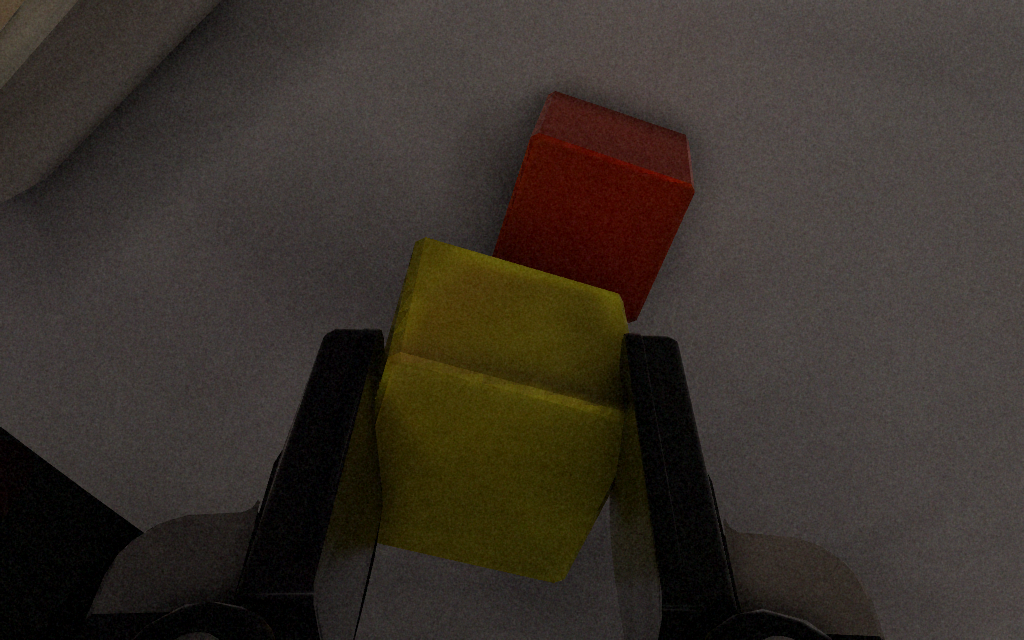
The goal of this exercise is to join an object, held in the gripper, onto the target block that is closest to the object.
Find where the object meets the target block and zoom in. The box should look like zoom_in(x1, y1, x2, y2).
zoom_in(220, 0, 830, 610)
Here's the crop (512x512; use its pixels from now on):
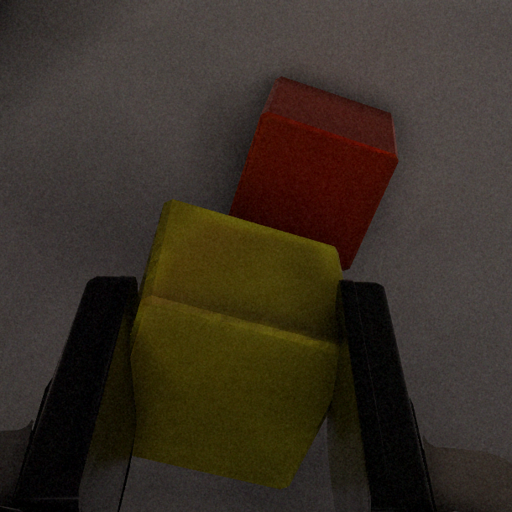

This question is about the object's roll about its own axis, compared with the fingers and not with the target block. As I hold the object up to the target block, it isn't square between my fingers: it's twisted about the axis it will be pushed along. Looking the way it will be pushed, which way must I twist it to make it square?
Counterclockwise

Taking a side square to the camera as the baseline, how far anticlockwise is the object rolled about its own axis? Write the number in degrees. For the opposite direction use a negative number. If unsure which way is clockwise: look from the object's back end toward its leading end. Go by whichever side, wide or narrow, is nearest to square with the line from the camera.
-15

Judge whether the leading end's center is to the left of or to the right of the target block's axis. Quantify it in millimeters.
left, 10.3 mm

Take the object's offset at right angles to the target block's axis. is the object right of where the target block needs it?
no

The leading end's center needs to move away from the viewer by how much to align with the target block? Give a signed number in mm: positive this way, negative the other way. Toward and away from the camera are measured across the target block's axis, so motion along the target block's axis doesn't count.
-6.5

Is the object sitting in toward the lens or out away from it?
out

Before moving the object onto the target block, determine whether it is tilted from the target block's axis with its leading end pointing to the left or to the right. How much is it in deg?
left, 8°

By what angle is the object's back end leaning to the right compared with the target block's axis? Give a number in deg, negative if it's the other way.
+8

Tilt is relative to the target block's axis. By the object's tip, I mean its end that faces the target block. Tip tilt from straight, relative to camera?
2° toward the camera.

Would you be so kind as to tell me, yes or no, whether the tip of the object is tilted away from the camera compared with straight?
No

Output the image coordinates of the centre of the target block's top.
(307, 197)

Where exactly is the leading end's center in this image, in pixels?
(228, 291)

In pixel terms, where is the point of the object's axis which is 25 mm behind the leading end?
(223, 391)

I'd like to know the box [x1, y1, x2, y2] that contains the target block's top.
[222, 109, 401, 275]

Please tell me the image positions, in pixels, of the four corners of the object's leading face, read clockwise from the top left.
(166, 194), (341, 245), (281, 373), (125, 333)

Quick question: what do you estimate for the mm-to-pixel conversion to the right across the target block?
4.8

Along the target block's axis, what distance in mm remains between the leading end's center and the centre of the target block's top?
32.1 mm

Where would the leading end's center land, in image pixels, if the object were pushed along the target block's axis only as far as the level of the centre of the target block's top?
(253, 212)

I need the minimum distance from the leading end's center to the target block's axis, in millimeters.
12.2 mm
